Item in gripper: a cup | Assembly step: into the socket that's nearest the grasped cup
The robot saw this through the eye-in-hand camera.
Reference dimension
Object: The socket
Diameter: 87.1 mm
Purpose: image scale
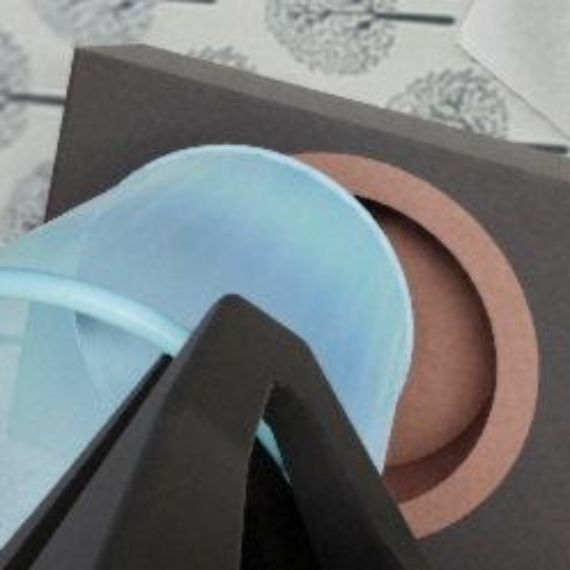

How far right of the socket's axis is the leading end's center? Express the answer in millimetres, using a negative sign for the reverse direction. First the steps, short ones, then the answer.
Leading end at (236, 316), socket at (326, 354)
Gap along the axis ≈ 24.1 mm
Pushed straight in, it lands at (267, 288)
Its miss has a component of 59.9 px left
Scale that way ≈ 3.65 px/mm
Offset = 59.9 / 3.65 = 16.4 mm
Final answer: -16.4
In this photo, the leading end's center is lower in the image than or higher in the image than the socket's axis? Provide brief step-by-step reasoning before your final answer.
Leading end at (236, 316), socket at (326, 354)
Gap along the axis ≈ 24.1 mm
Pushed straight in, it lands at (267, 288)
Its miss has a component of 59.5 px up in the image
Scale that way ≈ 3.65 px/mm
Offset = 59.5 / 3.65 = 16.3 mm
Final answer: higher
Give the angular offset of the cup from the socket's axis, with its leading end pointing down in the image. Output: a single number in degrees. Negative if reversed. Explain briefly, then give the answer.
Leading end at (236, 316)
10 mm back along its center line: (223, 333)
If it were straight, that would be at (221, 330)
The difference has a component of 2.8 px down in the image
At about 4.19 px/mm, that's 2.8 / 4.19 = 0.7 mm
Its tail end leans asin(0.7 / 10) = 4° that way, so its leading end points up in the image
Final answer: -4
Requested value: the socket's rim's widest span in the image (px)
338 px
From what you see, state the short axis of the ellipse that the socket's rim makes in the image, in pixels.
303 px
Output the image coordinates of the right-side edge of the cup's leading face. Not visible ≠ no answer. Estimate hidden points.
(414, 330)
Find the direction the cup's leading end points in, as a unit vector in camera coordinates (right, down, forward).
[0.24, -0.20, 0.95]
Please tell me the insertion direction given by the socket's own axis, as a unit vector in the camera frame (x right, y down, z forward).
[0.30, -0.13, 0.94]
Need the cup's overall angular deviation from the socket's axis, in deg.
5°
